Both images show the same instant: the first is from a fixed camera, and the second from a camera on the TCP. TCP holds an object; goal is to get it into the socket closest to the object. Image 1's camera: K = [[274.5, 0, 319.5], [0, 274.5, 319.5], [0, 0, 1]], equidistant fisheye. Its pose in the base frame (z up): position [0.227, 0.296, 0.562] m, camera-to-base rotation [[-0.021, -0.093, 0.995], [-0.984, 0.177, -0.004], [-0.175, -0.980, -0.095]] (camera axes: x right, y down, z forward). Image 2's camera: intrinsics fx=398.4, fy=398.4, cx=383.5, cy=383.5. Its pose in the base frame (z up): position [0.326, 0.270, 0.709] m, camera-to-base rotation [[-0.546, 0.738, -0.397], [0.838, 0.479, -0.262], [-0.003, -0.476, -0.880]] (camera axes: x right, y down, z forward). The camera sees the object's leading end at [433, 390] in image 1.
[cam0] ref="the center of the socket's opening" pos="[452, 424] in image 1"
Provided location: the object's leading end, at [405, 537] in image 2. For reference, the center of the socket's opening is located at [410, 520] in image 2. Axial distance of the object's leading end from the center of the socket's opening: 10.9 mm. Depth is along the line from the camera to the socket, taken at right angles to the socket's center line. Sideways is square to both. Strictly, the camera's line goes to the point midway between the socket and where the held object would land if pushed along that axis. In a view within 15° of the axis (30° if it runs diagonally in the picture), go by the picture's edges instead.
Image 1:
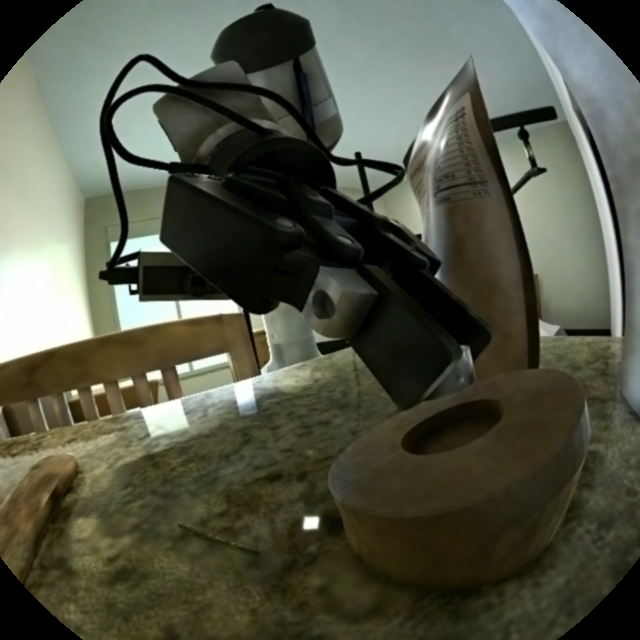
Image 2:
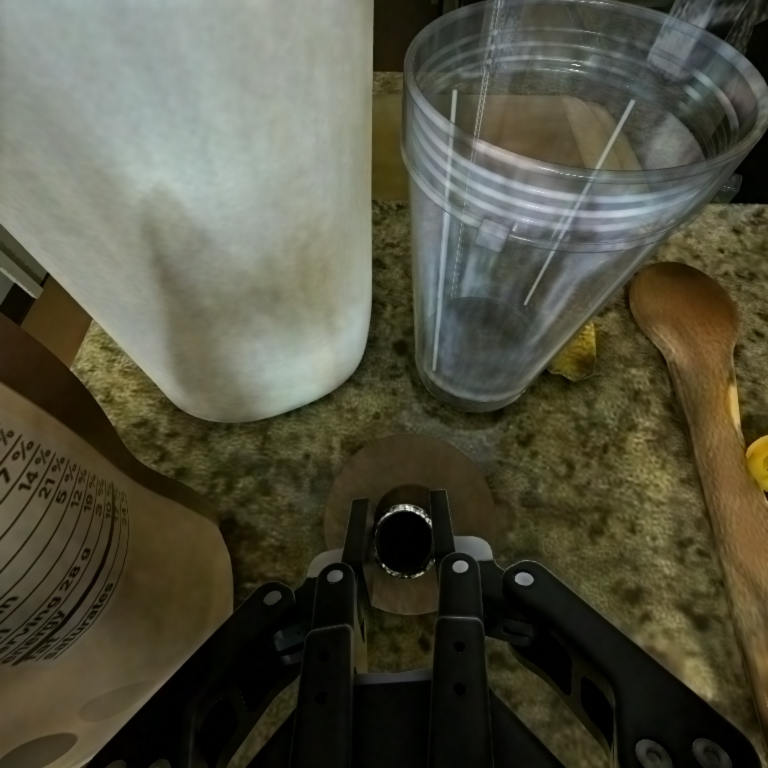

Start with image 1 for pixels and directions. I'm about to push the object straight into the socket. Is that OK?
No. Tilt the object's tail end 9 degrees left and 4 degrees toward the camera, pivoting on its leading end. Shift the object 2.1 mm right and 5.7 mm toward the camera. Then slide it straight in.
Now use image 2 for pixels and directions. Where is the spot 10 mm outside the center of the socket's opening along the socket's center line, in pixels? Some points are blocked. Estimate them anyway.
[412, 524]
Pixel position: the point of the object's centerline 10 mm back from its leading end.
[404, 540]
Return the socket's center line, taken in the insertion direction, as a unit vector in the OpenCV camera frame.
[-0.03, 0.17, 0.98]
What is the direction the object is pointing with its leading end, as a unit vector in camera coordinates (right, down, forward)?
[0.11, 0.25, 0.96]
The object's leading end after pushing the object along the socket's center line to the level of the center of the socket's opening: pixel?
[403, 533]
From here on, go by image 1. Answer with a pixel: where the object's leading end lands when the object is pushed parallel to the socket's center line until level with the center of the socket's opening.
[443, 421]
